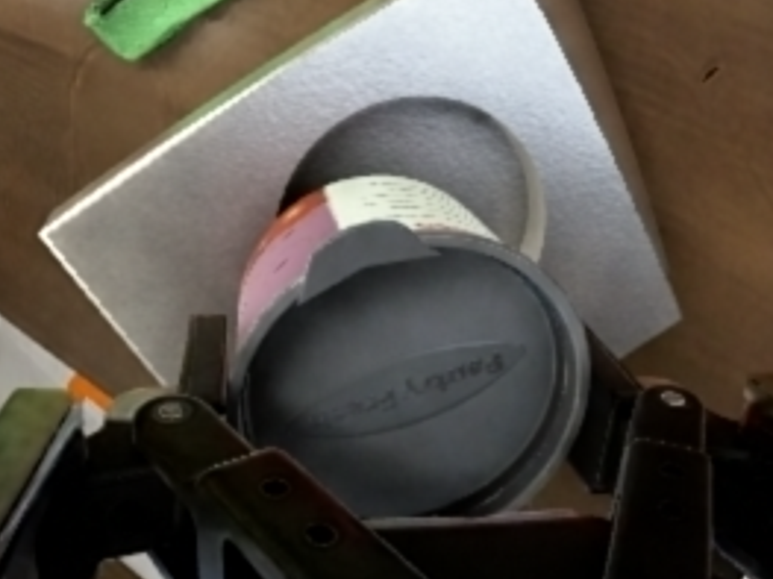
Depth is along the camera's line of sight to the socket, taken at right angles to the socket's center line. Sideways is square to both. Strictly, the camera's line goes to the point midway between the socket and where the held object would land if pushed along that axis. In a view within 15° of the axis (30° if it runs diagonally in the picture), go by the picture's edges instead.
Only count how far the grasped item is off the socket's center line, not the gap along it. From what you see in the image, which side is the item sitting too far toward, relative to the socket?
The left

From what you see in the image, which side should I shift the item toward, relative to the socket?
The right

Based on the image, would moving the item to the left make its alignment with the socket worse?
Yes

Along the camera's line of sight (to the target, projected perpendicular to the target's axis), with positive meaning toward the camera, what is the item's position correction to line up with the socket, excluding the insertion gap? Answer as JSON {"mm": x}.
{"mm": 8.0}

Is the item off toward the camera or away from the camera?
away from the camera

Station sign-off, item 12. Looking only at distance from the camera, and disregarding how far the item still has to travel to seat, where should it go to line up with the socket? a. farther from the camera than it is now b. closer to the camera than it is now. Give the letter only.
b
